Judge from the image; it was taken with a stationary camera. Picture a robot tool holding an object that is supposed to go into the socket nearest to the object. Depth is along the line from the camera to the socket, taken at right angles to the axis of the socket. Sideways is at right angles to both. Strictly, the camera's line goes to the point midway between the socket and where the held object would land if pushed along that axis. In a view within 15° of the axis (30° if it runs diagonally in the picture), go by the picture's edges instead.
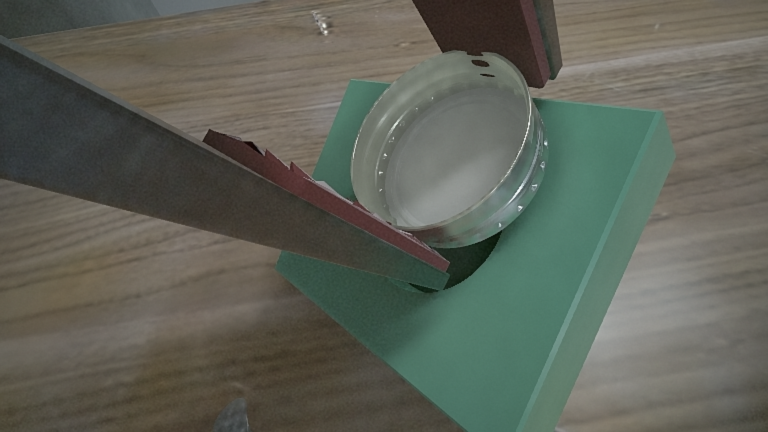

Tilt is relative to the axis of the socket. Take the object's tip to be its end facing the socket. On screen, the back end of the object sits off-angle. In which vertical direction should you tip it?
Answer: Down
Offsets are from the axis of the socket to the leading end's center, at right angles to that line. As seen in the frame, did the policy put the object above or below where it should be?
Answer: Above
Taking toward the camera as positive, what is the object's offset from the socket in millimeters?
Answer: 6 mm
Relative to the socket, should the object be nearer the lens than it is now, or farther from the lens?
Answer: Farther
